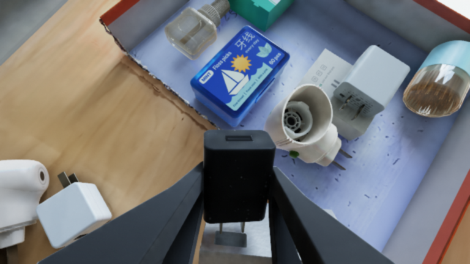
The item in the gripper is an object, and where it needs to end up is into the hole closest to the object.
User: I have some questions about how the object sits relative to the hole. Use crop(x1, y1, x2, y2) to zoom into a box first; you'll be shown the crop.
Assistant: crop(170, 124, 310, 264)
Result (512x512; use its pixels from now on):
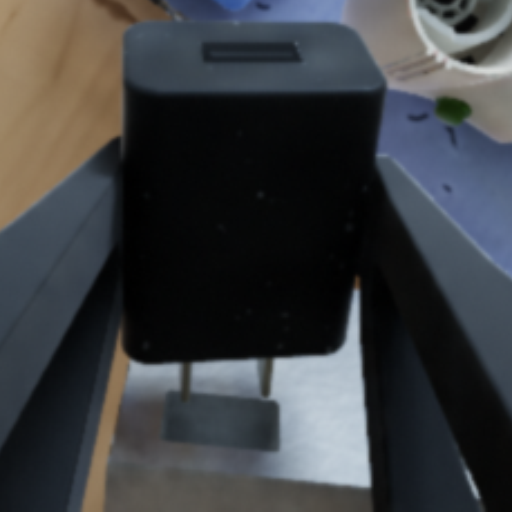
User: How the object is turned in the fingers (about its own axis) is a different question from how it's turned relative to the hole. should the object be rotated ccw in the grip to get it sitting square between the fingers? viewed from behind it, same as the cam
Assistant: no
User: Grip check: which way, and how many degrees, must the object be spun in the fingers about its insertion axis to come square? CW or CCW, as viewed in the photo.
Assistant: CW 10°
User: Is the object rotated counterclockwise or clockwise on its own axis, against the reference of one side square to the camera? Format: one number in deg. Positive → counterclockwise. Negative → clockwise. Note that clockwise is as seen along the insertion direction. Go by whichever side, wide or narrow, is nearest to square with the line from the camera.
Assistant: +10
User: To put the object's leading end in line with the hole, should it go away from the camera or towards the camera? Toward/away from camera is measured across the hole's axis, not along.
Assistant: Towards
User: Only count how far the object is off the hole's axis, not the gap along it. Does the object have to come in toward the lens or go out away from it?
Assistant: in
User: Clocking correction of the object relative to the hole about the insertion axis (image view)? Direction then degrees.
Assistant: CW 9 deg
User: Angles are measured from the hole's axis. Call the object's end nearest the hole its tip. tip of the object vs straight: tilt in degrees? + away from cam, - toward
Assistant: +7°
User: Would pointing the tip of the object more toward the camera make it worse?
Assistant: No
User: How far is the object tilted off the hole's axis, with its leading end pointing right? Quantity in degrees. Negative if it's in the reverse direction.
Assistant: +1
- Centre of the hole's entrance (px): (221,419)
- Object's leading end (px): (223,385)
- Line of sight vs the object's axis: 41°
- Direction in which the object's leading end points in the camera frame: [-0.07, 0.90, 0.42]
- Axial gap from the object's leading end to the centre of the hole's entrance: 2 mm
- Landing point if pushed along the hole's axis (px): (222,396)
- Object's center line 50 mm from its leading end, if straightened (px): (257,95)
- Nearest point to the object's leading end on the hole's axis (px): (222,408)
